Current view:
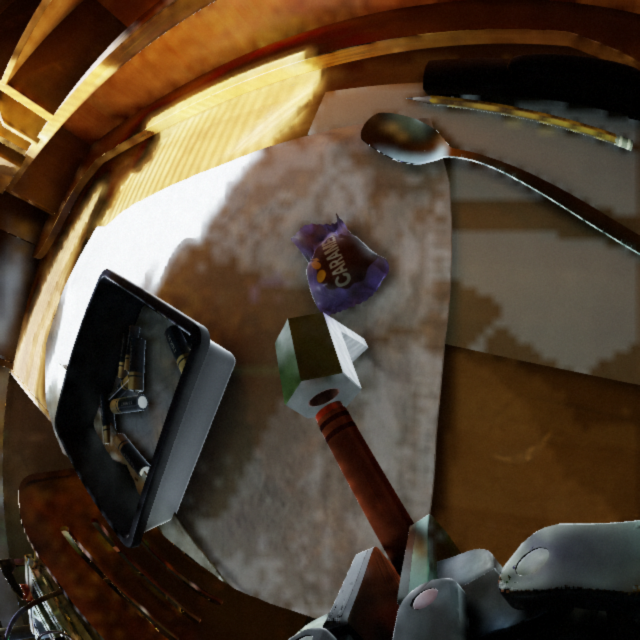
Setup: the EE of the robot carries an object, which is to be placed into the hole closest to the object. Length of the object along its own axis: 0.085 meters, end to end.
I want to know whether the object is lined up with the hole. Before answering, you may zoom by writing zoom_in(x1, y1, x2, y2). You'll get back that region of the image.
zoom_in(250, 350, 420, 520)
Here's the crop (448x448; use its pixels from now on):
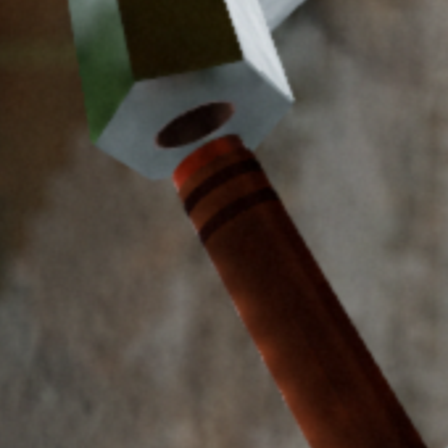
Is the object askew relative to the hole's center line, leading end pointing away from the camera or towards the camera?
towards
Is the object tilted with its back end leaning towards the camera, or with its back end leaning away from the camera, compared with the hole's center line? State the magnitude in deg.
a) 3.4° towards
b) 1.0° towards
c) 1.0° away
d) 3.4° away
d
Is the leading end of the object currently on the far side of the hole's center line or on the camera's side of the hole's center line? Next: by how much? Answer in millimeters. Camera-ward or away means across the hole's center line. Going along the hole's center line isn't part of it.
camera's side, 1.7 mm
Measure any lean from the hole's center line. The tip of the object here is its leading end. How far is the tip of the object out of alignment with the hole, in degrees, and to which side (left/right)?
11.5 degrees, left
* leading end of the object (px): (204, 155)
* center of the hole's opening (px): (194, 125)
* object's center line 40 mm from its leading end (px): (342, 406)
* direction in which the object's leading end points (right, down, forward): [-0.40, -0.63, 0.67]
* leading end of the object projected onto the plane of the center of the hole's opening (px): (194, 118)
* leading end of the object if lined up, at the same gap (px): (204, 162)
